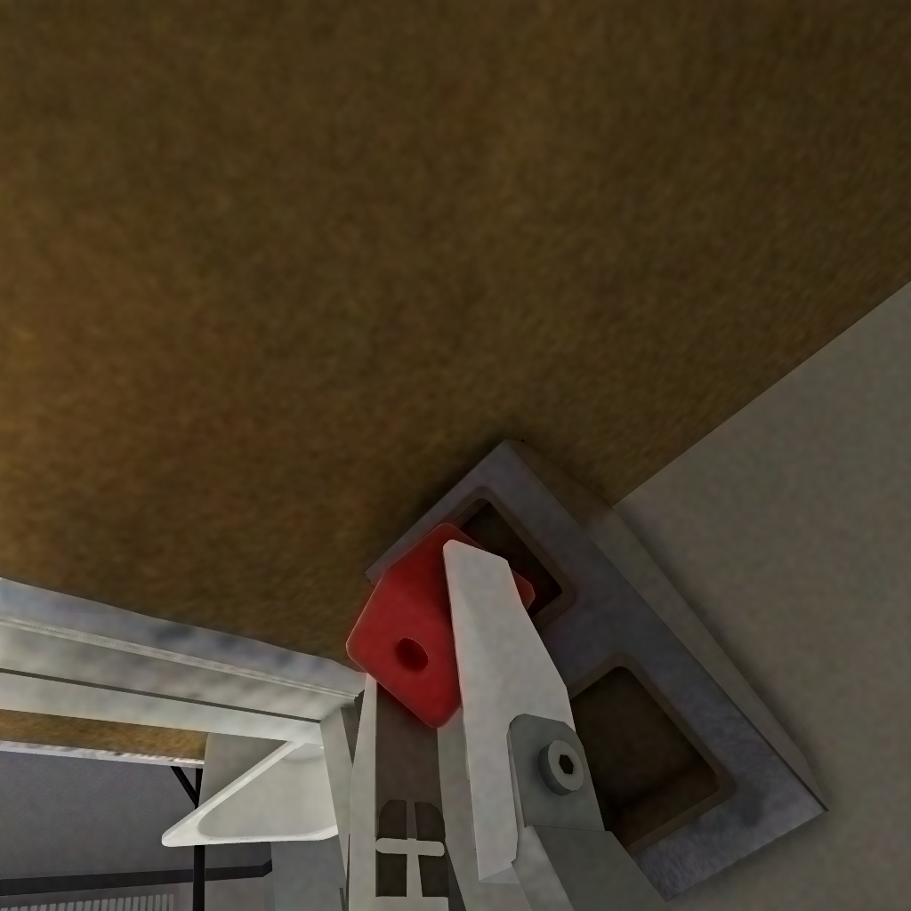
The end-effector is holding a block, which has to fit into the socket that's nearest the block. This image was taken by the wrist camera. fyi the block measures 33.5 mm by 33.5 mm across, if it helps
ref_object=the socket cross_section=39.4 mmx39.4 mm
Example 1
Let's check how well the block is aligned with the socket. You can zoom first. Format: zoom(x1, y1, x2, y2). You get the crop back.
zoom(370, 430, 720, 780)
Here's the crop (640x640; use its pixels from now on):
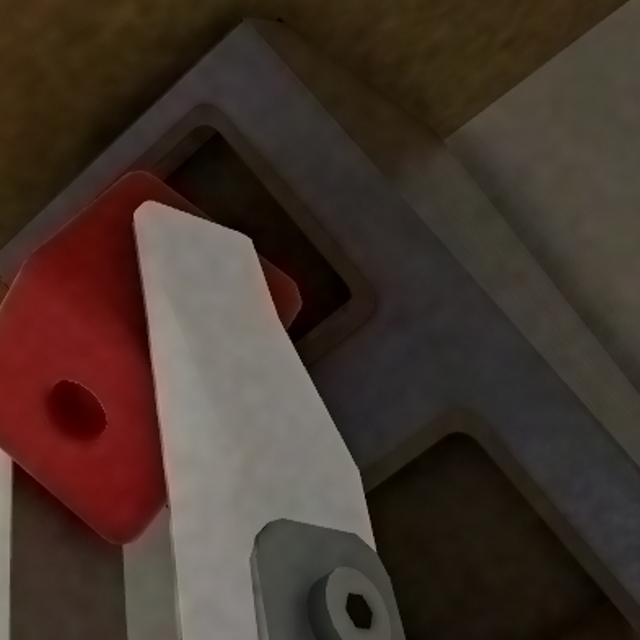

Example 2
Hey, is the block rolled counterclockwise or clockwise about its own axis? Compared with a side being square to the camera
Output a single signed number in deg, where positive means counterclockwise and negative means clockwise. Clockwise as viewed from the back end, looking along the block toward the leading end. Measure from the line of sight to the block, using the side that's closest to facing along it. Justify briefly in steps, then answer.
Across its leading end, its midline runs from [100, 230] to [260, 354]
Square to the camera, that would run from [104, 224] to [255, 360]
So it's rolled about 5° counterclockwise
So: +5

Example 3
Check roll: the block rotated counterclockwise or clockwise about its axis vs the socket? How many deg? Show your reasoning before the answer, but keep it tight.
Across its leading end, its midline runs from [100, 230] to [260, 354]
Matched to the socket, that would run from [110, 216] to [248, 367]
So it's rolled about 12° counterclockwise
So: Counterclockwise, 12°

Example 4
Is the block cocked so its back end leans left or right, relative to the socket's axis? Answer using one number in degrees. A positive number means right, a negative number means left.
-5

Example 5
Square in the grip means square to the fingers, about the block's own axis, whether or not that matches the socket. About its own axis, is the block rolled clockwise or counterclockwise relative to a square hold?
Counterclockwise

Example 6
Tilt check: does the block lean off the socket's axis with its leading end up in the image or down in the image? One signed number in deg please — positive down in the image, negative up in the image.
-17

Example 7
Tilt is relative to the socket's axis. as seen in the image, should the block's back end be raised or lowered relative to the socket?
it should be raised.

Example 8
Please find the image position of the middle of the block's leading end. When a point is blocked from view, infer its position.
[178, 291]

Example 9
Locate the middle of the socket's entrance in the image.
[198, 277]

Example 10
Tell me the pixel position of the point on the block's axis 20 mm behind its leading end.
[121, 358]

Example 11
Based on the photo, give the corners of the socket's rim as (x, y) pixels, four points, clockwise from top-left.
[54, 256], [206, 116], [360, 300], [189, 437]

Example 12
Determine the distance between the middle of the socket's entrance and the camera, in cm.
17.3 cm

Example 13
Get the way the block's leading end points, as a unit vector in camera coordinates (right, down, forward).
[0.44, -0.27, 0.86]

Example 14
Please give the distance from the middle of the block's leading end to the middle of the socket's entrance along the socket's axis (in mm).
10.1 mm

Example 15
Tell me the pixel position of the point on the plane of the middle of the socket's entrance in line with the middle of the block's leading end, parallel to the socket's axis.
[198, 278]

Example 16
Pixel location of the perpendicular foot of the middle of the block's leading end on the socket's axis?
[177, 290]

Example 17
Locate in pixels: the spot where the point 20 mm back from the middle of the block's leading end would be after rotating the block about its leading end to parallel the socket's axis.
[130, 321]
